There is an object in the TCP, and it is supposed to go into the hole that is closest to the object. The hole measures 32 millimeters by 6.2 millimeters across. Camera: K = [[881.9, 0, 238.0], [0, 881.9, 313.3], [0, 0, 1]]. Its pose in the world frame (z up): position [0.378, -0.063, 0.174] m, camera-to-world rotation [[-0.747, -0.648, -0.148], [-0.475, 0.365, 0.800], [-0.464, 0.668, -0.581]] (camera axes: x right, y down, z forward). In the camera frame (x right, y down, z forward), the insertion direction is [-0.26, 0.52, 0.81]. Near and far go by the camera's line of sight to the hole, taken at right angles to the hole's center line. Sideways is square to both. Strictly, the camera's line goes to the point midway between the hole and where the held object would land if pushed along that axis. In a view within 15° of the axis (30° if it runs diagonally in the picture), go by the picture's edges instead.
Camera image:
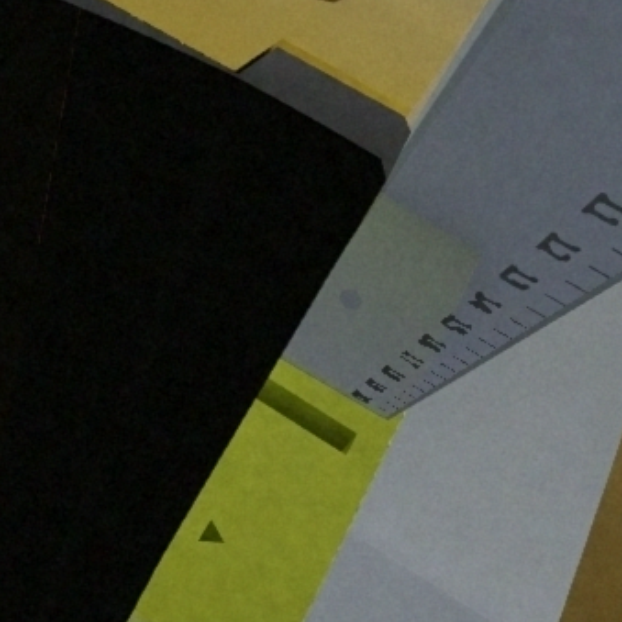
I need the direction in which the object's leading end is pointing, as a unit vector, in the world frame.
[-0.23, 0.93, -0.29]

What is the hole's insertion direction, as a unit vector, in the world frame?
[-0.27, 0.96, 0.00]

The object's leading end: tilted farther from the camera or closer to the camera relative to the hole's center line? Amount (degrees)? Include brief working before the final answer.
If it were straight, the object would be seen about 35° from end-on
It's seen about 19° from end-on
Its rear end leans 35 - 19 = 16° closer to the camera, so its leading end points farther from the camera
So: 16° farther

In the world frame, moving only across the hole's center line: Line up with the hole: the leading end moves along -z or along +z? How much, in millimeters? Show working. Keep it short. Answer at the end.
Move right ≈ -4.3 mm, along [-0.96, -0.26, 0.08]
Move farther from the camera ≈ -0.1 mm, along [-0.08, -0.02, -1.00]
z: -4.3 × 0.08 + -0.1 × -1.0 = -0.2 mm
So: 0.2 mm -z
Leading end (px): (329,382)
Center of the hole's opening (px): (288,404)
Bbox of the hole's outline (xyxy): [218, 355, 357, 455]
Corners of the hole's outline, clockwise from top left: (232,355), (357,433), (346,455), (218,375)
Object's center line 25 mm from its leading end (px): (363,351)
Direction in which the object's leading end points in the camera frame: [-0.13, 0.29, 0.95]
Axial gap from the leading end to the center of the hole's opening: 15.6 mm
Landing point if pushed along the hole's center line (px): (304,416)
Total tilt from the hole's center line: 17°
